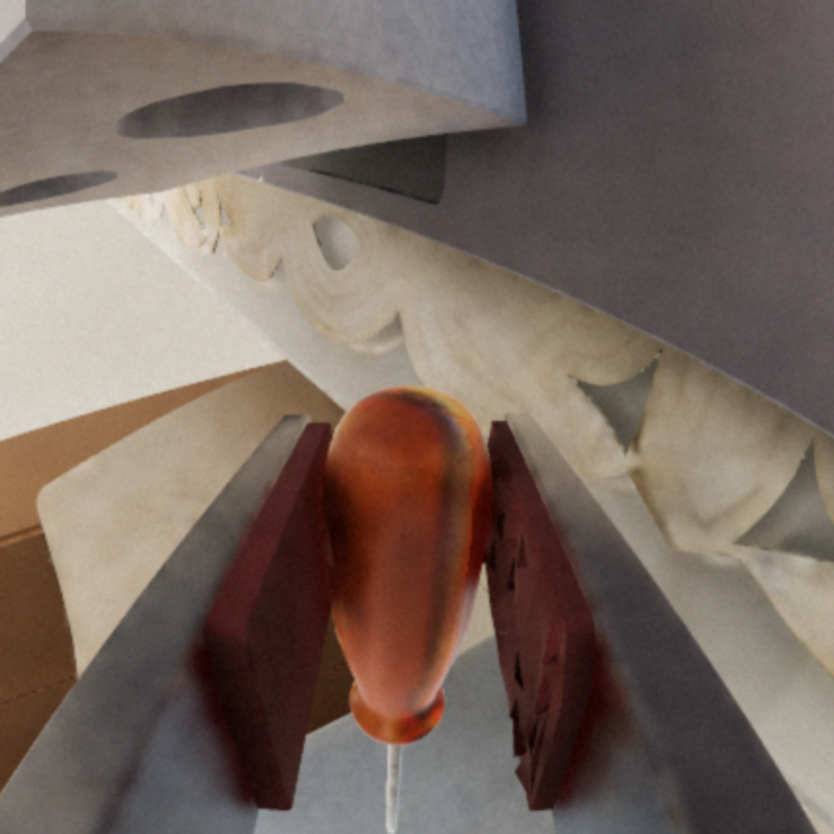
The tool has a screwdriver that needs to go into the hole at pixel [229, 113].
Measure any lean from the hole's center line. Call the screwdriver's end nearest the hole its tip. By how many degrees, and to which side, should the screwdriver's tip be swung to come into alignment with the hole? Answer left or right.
4 degrees, left
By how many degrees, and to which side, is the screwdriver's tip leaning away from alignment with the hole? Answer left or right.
4 degrees, right
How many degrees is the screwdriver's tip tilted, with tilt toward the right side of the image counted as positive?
4°
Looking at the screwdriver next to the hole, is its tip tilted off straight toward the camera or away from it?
Its tip is tilted off toward the camera.
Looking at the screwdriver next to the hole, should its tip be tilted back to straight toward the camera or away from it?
Its tip should be tilted back away from the camera.
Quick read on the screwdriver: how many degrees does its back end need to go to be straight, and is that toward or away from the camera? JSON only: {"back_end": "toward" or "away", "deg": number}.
{"back_end": "toward", "deg": 14}
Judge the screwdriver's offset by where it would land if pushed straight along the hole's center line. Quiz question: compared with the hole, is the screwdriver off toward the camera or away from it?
Toward it
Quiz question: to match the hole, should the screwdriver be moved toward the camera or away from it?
Away from it
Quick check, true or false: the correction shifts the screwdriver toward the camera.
False
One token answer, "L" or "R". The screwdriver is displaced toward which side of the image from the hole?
R
